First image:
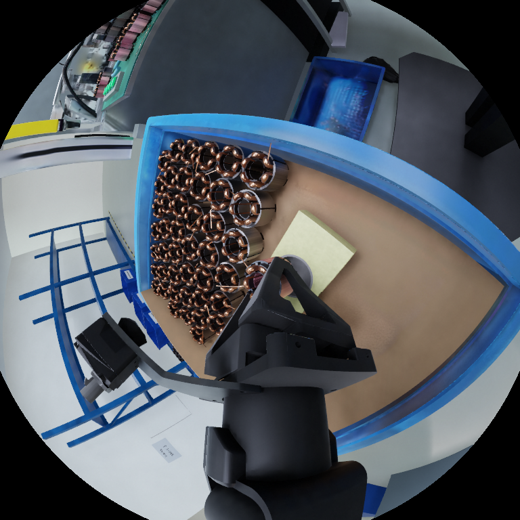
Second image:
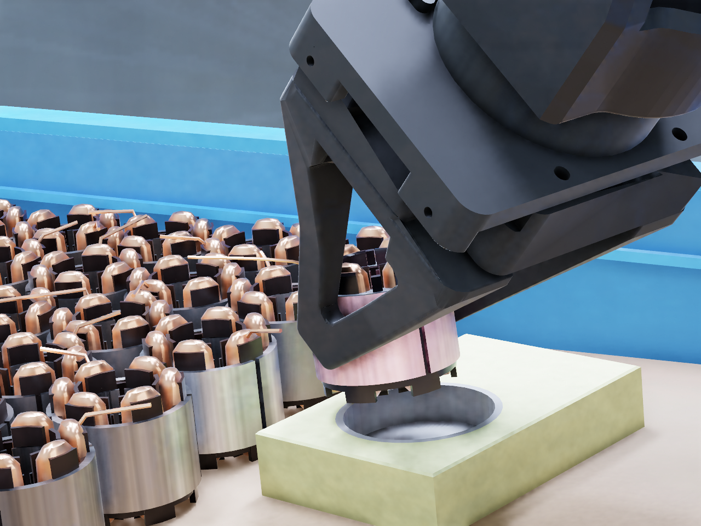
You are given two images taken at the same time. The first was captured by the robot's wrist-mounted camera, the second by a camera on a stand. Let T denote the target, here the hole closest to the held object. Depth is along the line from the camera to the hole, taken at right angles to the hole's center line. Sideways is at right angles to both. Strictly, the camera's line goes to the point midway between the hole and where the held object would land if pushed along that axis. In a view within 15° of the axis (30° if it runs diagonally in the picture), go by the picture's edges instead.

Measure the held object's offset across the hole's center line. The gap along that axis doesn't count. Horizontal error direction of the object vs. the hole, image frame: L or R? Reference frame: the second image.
L
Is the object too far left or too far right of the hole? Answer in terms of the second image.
left
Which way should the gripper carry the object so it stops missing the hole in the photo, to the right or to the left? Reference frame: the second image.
It should carry it to the right.
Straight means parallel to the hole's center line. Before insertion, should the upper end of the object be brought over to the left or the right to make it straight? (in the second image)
right
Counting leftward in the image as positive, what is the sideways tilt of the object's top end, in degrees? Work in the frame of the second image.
3°
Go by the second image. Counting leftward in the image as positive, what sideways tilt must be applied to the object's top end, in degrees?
-3°
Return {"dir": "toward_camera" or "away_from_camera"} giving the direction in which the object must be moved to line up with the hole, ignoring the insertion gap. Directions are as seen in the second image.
{"dir": "toward_camera"}
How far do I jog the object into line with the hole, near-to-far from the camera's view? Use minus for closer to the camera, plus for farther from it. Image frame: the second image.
-3.2 mm
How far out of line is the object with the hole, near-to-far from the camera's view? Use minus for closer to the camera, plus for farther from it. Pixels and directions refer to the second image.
+3.2 mm
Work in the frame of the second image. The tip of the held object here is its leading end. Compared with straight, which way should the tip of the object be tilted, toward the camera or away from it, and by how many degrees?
Away from the camera, 5°
